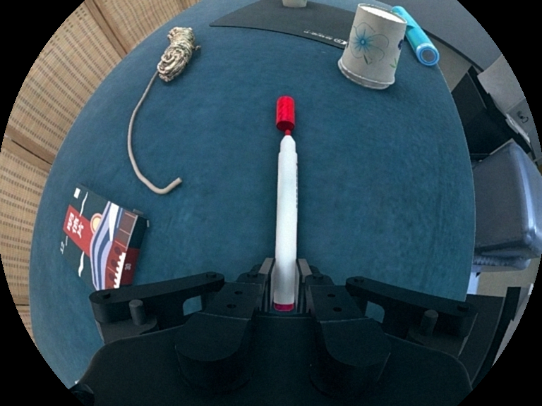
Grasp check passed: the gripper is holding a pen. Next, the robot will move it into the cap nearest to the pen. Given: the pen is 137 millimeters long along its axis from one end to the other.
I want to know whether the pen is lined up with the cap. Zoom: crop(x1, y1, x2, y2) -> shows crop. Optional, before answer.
crop(250, 80, 350, 180)
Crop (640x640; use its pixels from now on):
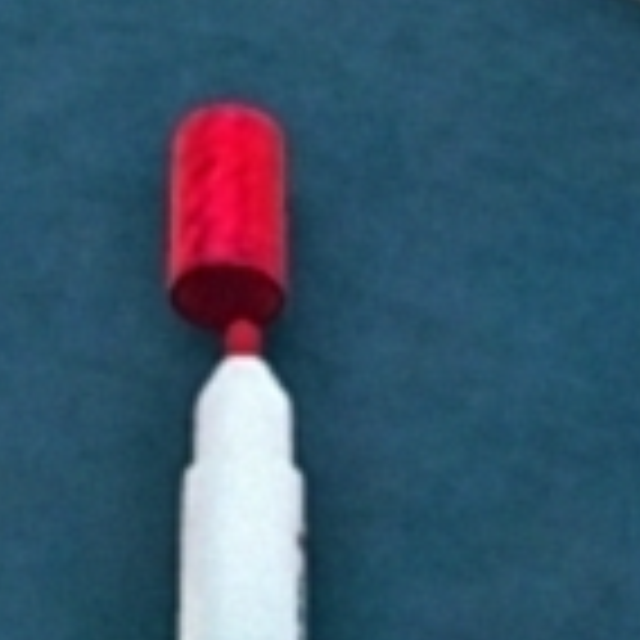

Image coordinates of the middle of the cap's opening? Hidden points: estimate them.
(227, 299)

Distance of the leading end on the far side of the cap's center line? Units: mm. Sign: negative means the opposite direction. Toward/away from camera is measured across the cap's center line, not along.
-2

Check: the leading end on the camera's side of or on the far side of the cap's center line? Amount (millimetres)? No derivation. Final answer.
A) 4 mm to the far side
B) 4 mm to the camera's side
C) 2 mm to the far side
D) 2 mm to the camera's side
D

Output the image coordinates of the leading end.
(243, 325)

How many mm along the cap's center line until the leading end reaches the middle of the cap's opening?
6 mm

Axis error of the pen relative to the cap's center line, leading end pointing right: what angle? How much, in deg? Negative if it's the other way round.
-0.4

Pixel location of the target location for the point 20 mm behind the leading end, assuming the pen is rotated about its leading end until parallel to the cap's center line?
(241, 454)

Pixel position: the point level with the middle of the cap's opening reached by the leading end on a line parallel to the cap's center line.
(243, 293)

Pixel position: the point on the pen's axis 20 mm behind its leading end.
(243, 453)

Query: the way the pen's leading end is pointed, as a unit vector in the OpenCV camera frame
[0.04, -0.96, 0.27]
